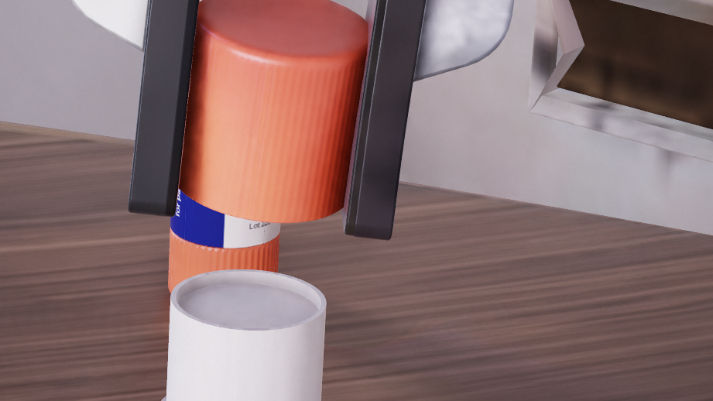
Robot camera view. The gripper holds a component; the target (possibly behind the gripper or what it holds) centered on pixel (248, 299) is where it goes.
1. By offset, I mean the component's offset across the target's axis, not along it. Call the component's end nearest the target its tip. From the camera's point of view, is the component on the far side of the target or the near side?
The near side
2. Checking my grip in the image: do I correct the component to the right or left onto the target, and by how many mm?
Left, 0.9 mm
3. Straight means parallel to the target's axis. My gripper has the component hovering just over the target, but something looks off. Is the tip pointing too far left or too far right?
Too far left.
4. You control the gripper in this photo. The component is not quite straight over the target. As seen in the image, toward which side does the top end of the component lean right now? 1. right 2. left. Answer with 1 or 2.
1
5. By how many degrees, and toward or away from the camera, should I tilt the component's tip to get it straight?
5 degrees, toward the camera.
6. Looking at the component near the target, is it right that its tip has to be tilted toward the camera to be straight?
Yes
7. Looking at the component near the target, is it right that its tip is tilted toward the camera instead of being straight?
No
